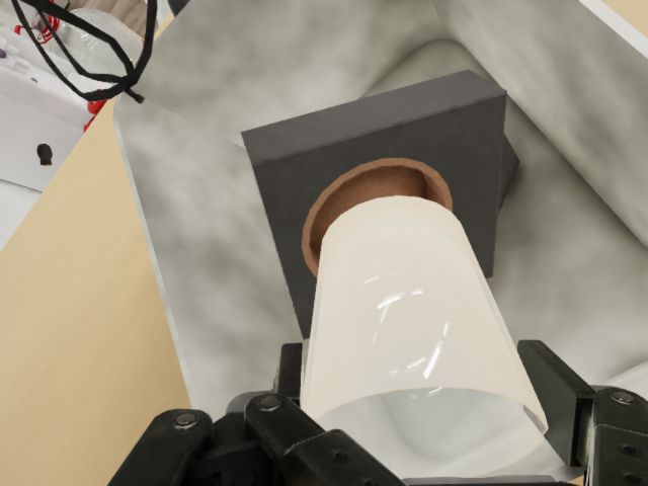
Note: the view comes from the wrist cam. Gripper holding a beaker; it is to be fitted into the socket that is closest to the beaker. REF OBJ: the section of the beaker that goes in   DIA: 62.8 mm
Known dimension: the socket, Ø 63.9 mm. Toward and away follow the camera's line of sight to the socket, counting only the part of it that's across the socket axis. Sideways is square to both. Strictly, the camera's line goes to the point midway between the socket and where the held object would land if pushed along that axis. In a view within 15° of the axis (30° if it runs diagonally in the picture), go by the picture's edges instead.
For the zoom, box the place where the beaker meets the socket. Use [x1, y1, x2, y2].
[210, 96, 600, 486]
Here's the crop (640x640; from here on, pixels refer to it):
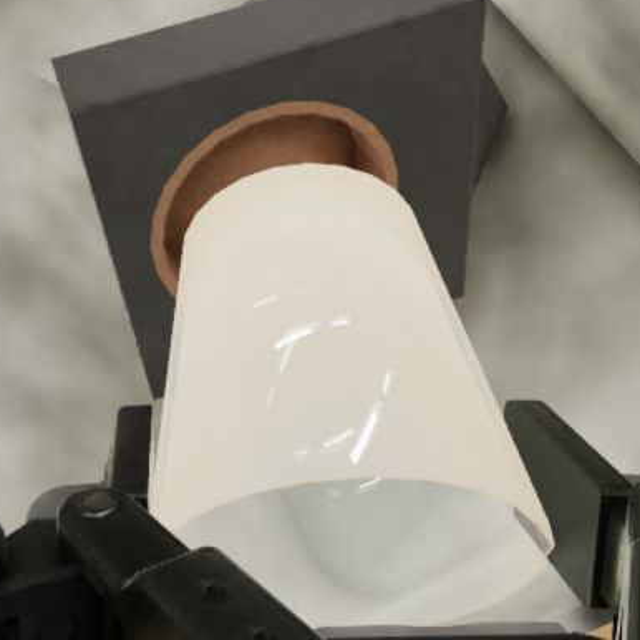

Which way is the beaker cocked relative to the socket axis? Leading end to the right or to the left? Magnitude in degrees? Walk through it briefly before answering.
Leading end at [299, 253]
50 mm back along its center line: [323, 426]
If it were straight, that would be at [391, 394]
The difference has a component of 75.0 px to the left
At about 4.8 px/mm, that's 75.0 / 4.8 = 15.6 mm
Its tail end leans asin(15.6 / 50) = 18° that way, so its leading end points to the right
=> 18 degrees right

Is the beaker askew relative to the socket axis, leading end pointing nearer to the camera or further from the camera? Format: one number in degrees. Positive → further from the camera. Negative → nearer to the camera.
0

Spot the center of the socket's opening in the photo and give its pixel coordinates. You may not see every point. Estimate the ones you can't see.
[278, 221]

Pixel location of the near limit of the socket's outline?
[223, 138]

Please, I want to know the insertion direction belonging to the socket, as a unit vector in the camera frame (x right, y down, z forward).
[-0.27, -0.57, 0.78]

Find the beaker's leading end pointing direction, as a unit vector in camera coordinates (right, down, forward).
[0.00, -0.71, 0.70]

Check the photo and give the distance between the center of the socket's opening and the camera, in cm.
21.3 cm

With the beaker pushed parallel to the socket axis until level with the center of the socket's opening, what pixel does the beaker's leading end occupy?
[278, 221]

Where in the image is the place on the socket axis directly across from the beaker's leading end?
[299, 253]
